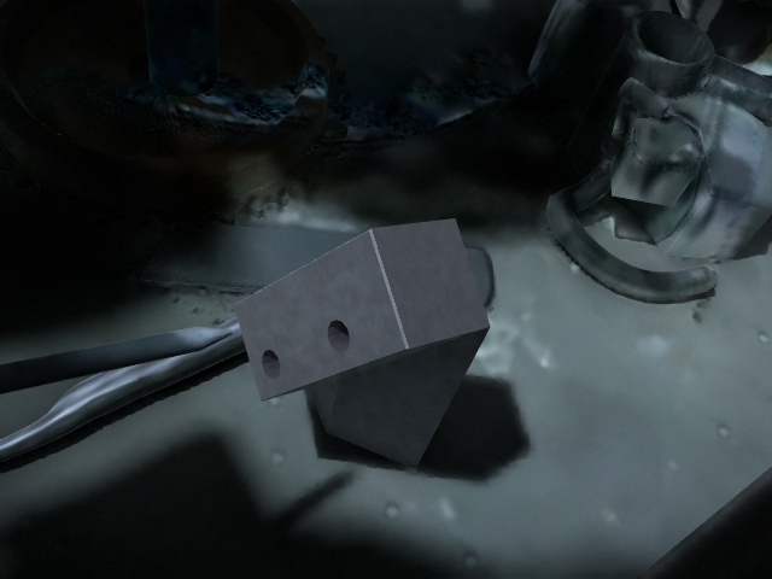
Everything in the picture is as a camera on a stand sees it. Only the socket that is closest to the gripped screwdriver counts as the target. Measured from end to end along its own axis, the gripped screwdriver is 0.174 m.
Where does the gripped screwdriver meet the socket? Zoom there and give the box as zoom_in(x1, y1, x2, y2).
zoom_in(40, 130, 400, 490)
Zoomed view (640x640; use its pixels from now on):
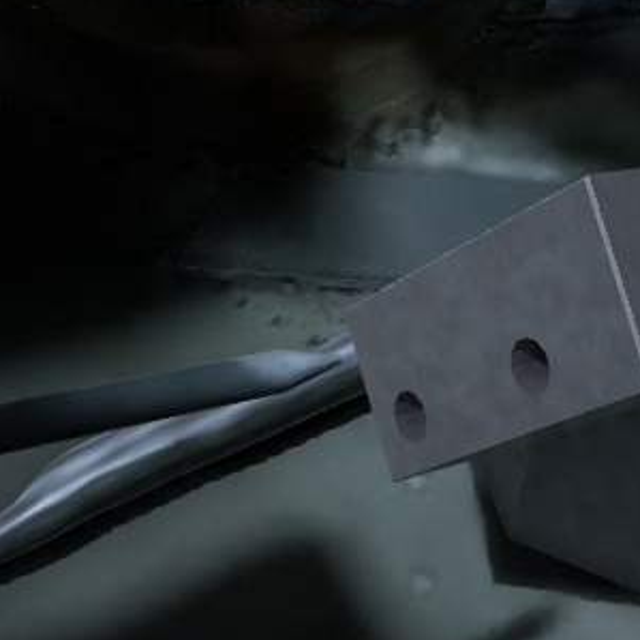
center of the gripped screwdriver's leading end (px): (339, 359)
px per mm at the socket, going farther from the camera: 4.7
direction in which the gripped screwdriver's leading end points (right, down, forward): [0.72, -0.14, 0.68]
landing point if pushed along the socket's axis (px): (512, 323)
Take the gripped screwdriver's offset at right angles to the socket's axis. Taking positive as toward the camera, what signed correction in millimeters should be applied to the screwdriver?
+1.7 mm
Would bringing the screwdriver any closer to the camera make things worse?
No
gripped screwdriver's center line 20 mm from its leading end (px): (186, 391)
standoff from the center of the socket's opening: 27.3 mm
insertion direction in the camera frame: [0.72, -0.14, 0.68]
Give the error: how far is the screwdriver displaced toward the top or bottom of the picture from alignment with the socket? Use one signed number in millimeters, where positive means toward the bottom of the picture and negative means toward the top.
-6.3 mm
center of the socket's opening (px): (530, 367)
